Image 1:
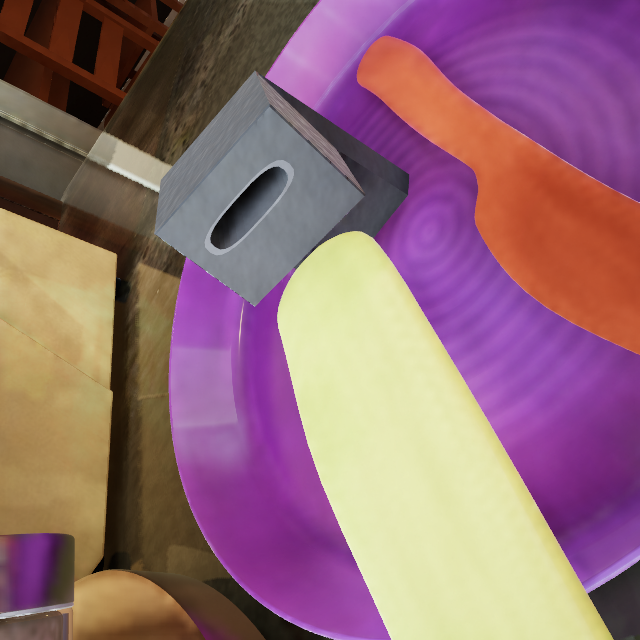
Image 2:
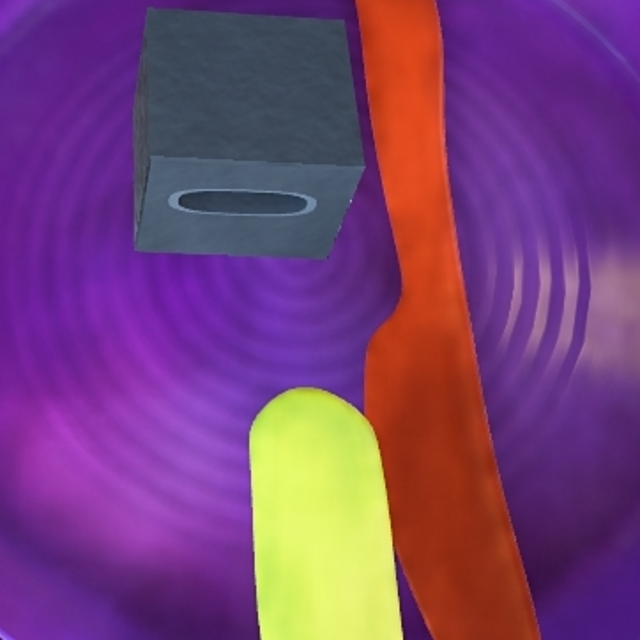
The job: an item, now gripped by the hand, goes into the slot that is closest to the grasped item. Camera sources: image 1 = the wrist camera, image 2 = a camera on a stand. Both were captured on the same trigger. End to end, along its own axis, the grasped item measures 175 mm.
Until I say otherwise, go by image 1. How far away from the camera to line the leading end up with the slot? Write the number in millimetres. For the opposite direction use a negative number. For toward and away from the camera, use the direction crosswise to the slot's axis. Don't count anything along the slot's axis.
2
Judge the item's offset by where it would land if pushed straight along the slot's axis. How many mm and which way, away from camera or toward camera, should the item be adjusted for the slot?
2 mm away from the camera.
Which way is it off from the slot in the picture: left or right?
Right
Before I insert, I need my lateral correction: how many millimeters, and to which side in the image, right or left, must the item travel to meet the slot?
8 mm, left
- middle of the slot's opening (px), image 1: [248, 209]
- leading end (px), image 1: [311, 261]
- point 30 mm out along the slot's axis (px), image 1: [263, 281]
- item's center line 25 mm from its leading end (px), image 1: [357, 352]
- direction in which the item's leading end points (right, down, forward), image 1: [-0.23, -0.52, 0.83]
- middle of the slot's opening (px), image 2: [242, 202]
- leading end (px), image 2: [303, 388]
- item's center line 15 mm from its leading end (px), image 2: [316, 485]
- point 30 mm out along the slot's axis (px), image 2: [254, 369]
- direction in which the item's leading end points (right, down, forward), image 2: [-0.07, -0.85, 0.53]
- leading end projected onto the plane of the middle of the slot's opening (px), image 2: [287, 214]
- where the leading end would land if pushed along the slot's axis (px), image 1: [285, 189]
